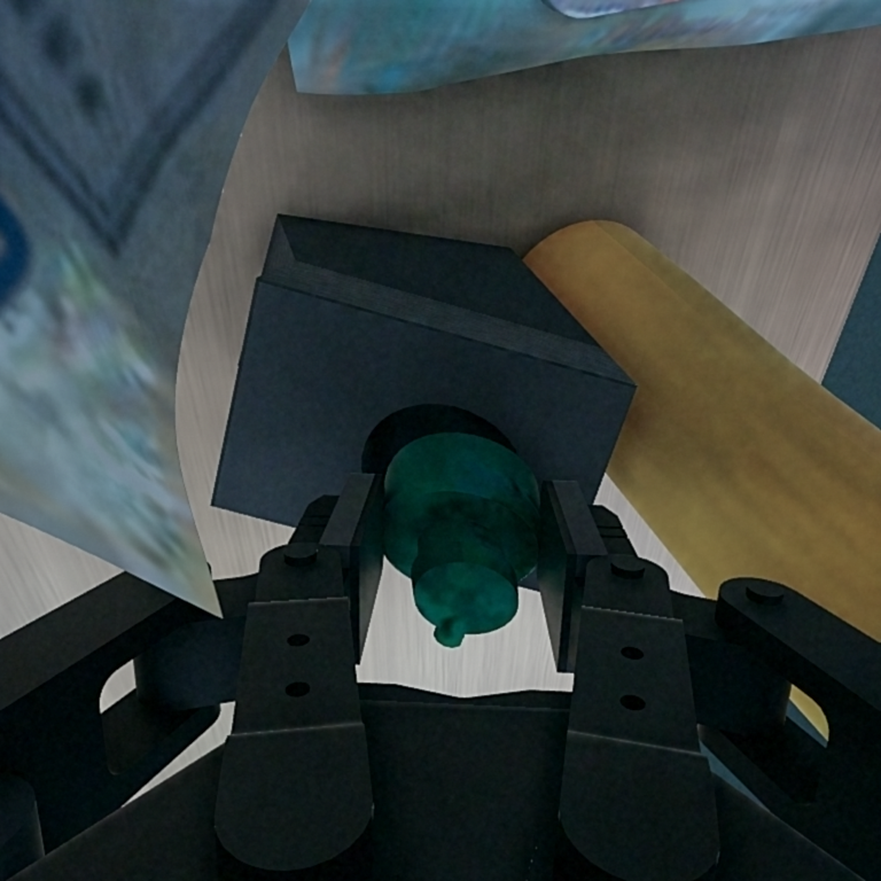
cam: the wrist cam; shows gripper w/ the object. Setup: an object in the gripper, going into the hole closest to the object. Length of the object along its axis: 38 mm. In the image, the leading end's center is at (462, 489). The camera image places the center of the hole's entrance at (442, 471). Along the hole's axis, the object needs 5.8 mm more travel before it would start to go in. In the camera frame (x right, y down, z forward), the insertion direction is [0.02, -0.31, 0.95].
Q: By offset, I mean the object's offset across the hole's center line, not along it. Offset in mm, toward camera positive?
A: -2 mm

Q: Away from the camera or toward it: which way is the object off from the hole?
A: away

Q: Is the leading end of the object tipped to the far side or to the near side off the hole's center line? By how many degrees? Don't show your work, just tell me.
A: 13° to the near side

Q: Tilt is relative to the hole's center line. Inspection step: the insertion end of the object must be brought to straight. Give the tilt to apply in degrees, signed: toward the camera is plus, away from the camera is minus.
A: -13°

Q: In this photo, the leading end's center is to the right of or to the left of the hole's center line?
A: Right

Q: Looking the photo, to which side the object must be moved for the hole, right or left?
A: Left

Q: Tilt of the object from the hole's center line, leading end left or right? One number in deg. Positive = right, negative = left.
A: -1

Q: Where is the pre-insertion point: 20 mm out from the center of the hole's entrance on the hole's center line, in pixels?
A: (441, 505)

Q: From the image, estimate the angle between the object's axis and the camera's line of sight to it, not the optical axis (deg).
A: 35

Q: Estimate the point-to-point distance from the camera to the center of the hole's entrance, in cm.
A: 17.8 cm

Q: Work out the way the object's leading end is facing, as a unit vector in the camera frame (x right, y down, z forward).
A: [0.01, -0.52, 0.86]

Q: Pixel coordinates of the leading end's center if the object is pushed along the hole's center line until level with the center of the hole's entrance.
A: (462, 479)

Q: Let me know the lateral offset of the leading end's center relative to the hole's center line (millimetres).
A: 5
